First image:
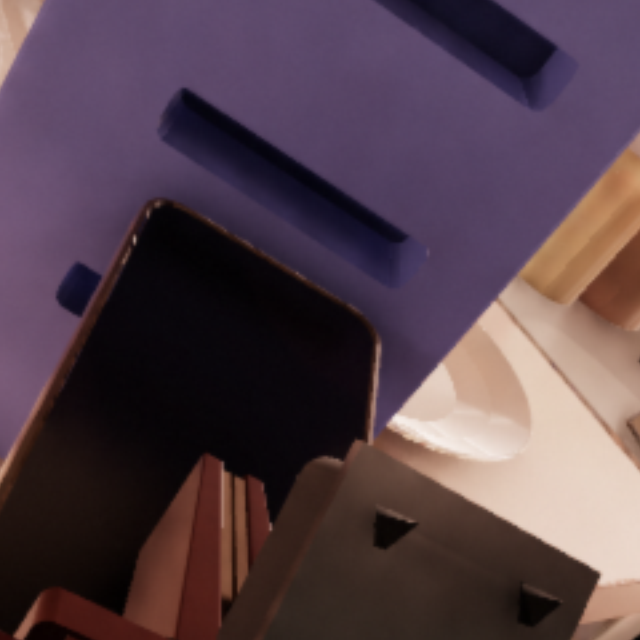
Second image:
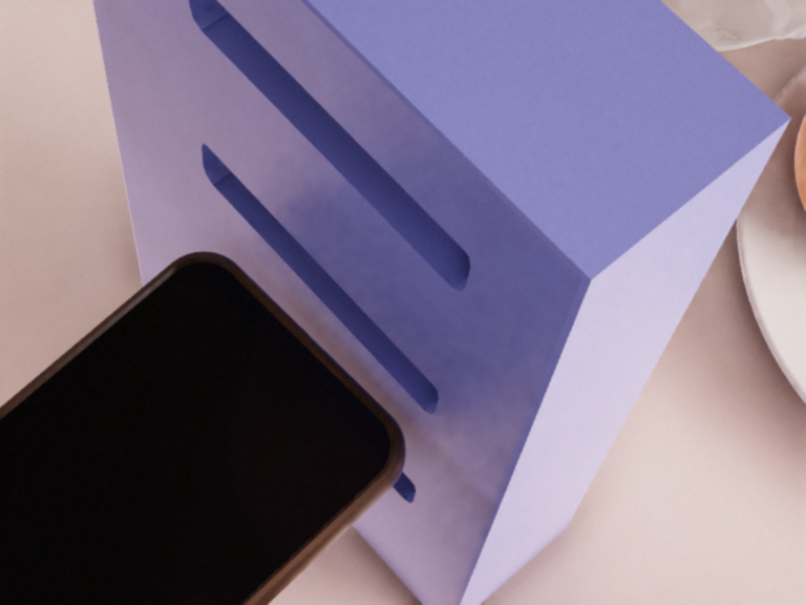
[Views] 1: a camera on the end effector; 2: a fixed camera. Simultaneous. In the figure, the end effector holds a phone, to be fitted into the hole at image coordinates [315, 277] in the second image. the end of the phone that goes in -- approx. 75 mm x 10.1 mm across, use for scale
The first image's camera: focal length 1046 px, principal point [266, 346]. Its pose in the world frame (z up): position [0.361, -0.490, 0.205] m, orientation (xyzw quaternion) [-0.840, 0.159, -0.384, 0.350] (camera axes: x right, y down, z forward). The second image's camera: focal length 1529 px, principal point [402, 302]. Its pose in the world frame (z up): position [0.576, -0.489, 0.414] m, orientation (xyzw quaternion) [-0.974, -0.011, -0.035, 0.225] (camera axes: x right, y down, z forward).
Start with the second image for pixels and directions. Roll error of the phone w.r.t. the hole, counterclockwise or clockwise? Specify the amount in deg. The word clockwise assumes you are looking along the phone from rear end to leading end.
0°
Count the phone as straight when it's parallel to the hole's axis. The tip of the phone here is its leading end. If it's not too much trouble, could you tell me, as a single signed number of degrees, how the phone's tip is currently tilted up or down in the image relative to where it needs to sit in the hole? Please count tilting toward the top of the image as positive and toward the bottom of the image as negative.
+4°
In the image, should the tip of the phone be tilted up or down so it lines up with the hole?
down
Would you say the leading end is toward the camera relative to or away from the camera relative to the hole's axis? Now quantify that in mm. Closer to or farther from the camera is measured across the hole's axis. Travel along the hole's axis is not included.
19 mm away
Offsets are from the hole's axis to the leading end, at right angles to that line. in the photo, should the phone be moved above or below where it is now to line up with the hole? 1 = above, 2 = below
1
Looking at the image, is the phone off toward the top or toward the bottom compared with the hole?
It's off toward the bottom of the image.
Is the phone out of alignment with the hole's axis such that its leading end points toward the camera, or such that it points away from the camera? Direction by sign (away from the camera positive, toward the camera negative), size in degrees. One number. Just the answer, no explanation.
-4
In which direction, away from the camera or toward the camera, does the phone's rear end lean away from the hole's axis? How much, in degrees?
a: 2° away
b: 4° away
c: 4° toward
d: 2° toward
b
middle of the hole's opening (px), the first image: [293, 193]
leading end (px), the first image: [263, 267]
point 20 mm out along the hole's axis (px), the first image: [284, 220]
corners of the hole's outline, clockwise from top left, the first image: [180, 83], [432, 251], [398, 294], [150, 133]
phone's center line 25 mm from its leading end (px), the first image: [249, 315]
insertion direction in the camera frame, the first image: [0.13, -0.47, 0.87]
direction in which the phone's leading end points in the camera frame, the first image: [0.14, -0.56, 0.82]
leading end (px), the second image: [313, 342]
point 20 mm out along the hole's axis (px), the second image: [245, 329]
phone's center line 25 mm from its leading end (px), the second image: [234, 413]
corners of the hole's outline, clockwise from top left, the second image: [200, 139], [439, 392], [433, 420], [203, 175]
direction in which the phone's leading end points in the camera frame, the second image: [0.72, -0.65, 0.27]
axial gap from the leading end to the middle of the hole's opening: 4 mm
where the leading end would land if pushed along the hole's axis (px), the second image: [326, 332]
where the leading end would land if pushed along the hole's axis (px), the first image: [265, 261]
